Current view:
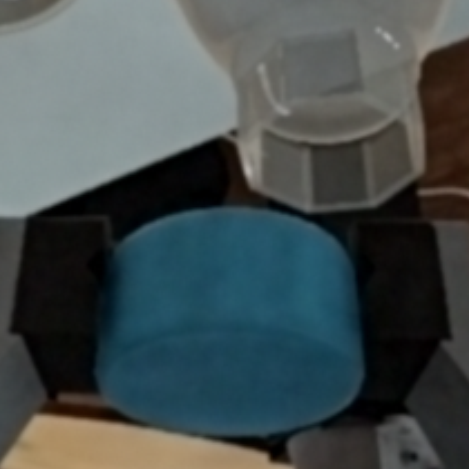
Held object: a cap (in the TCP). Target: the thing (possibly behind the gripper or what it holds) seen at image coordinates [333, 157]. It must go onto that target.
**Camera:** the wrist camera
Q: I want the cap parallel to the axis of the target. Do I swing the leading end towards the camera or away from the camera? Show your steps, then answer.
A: Leading end at [229, 279]
10 mm back along its center line: [229, 352]
If it were straight, that would be at [226, 353]
The difference has a component of 1.2 px towards the camera
At about 3.65 px/mm, that's 1.2 / 3.65 = 0.3 mm
Its rear end leans asin(0.3 / 10) = 2° that way, so its leading end points away from the camera
=> towards
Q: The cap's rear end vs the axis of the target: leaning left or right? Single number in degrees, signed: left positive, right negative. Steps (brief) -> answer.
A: Leading end at [229, 279]
10 mm back along its center line: [229, 352]
If it were straight, that would be at [226, 353]
The difference has a component of 2.8 px right
At about 8.5 px/mm, that's 2.8 / 8.5 = 0.3 mm
Its rear end leans asin(0.3 / 10) = 2° that way, so its leading end points left
=> -2
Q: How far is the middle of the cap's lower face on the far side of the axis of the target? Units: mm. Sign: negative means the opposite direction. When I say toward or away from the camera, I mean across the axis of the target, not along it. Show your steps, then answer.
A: Leading end at [229, 279], target at [333, 157]
Gap along the axis ≈ 16.4 mm
Pushed straight on, it lands at [231, 173]
Its miss has a component of 13.2 px away from the camera
Scale that way ≈ 4.68 px/mm
Offset = 13.2 / 4.68 = 2.8 mm
=> 2.8
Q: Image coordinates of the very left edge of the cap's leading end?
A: [105, 284]
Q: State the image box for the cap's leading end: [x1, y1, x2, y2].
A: [103, 203, 354, 338]
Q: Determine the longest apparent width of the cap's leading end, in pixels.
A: 251
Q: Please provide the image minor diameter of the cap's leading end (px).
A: 135
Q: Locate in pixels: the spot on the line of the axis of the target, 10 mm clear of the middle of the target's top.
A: [337, 221]
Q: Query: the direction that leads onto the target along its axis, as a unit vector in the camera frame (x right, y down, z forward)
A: [0.10, -0.86, 0.49]
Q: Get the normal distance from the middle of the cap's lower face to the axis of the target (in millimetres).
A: 13.9
